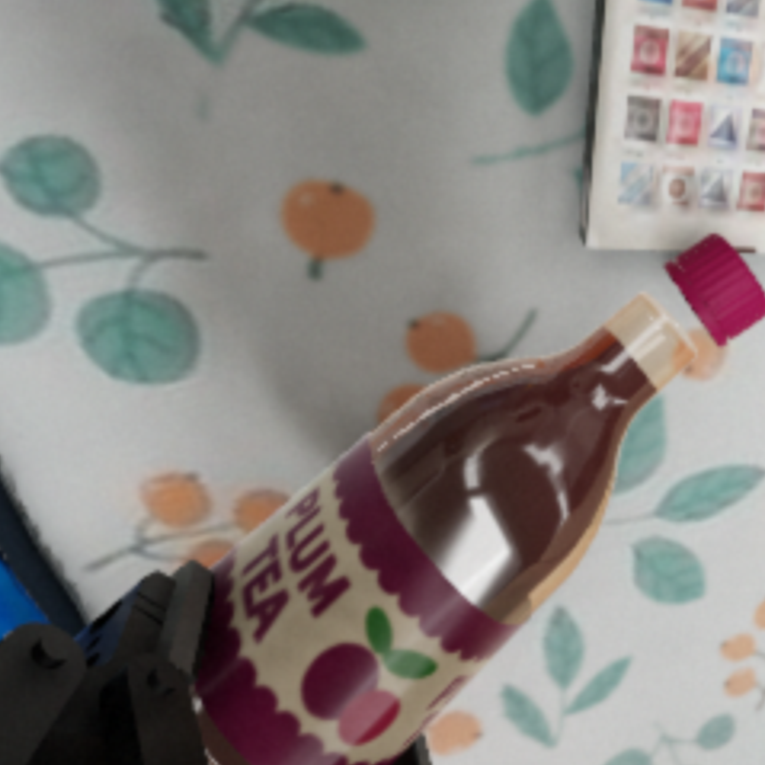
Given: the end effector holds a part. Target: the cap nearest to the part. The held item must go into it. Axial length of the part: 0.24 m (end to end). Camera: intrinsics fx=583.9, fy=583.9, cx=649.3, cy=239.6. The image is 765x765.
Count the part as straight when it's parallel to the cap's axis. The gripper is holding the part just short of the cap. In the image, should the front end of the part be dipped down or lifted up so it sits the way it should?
down
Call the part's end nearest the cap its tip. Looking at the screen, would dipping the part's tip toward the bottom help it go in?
Yes
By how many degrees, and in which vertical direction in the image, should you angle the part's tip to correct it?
7° down
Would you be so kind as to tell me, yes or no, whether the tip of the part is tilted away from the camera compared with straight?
Yes
